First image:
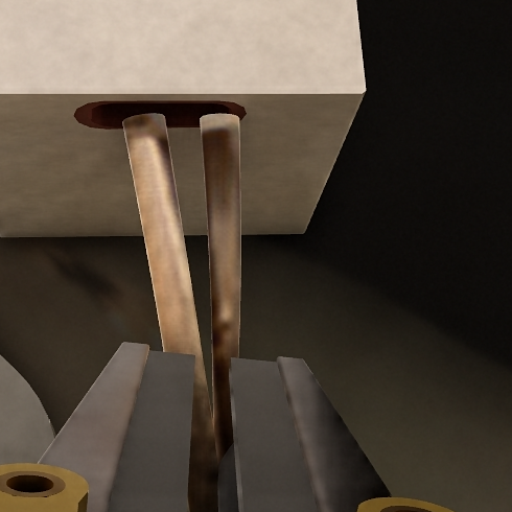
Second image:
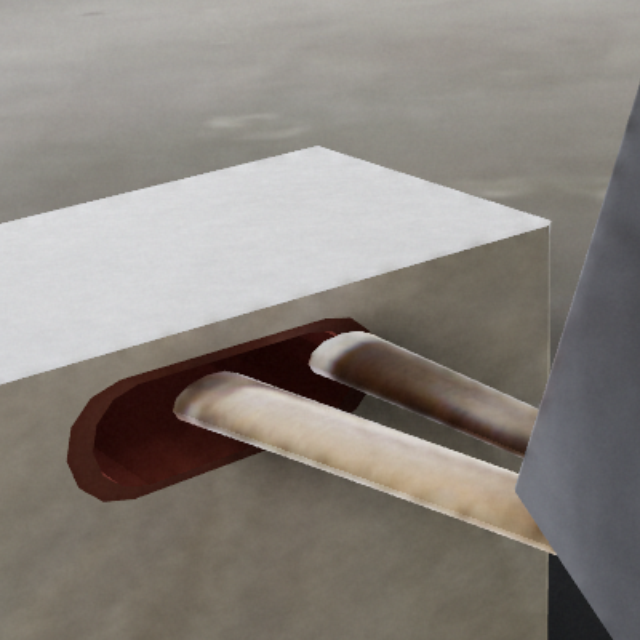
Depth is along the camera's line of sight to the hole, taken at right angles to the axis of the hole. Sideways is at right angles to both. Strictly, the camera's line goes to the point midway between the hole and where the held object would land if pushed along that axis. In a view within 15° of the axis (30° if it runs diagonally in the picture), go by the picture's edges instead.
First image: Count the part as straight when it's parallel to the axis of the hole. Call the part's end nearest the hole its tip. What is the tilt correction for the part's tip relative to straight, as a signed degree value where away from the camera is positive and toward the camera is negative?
-2°
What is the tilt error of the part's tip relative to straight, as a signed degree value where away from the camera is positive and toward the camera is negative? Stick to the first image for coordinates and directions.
+2°
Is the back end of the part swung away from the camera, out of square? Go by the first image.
No
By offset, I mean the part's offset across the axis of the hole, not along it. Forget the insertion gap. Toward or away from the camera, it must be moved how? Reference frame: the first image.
Away from the camera
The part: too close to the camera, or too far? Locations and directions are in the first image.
Too close
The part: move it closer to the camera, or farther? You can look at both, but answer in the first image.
Farther
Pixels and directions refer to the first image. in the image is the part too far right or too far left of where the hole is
too far right
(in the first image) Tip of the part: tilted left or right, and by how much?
Left by 4°
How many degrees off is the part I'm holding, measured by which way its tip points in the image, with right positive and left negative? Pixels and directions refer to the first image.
-4°
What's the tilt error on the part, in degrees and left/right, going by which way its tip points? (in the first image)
4° left
